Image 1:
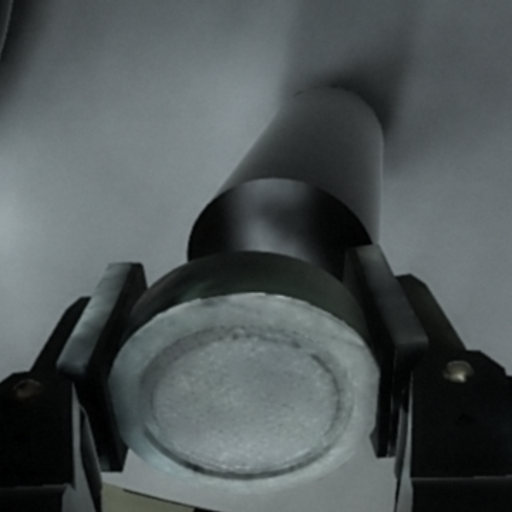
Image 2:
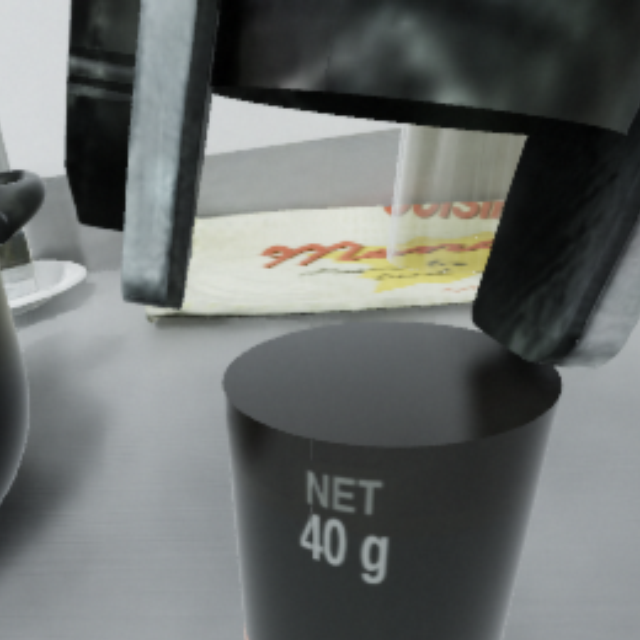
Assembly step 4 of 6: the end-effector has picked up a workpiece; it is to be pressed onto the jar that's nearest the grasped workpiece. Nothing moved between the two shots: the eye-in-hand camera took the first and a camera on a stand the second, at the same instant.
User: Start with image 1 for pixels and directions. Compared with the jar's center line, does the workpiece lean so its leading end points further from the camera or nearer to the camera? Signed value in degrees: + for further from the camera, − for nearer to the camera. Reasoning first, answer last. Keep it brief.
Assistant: Leading end at [246, 358]
10 mm back along its center line: [245, 399]
If it were straight, that would be at [229, 398]
The difference has a component of 3.6 px nearer to the camera
At about 4.62 px/mm, that's 3.6 / 4.62 = 0.8 mm
Its back end leans asin(0.8 / 10) = 5° that way, so its leading end points further from the camera
So: 5
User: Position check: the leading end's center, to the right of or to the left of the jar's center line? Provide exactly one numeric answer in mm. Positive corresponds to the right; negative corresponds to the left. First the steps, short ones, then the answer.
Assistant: Leading end at [246, 358], jar at [279, 269]
Gap along the axis ≈ 28.8 mm
Pushed straight on, it lands at [280, 272]
Its miss has a component of 2.4 px to the right
Scale that way ≈ 4.82 px/mm
Offset = 2.4 / 4.82 = 0.5 mm
So: 0.5
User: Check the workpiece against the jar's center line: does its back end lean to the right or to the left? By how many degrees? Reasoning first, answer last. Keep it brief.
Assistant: Leading end at [246, 358]
10 mm back along its center line: [245, 399]
If it were straight, that would be at [229, 398]
The difference has a component of 14.7 px to the right
At about 6.68 px/mm, that's 14.7 / 6.68 = 2.2 mm
Its back end leans asin(2.2 / 10) = 13° that way, so its leading end points to the left
So: right, 13°
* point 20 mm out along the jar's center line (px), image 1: [257, 325]
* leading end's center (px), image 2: [395, 114]
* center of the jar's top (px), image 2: [376, 369]
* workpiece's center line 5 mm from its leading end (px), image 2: [411, 56]
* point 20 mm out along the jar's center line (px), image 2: [385, 204]
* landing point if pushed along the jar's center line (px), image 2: [379, 370]
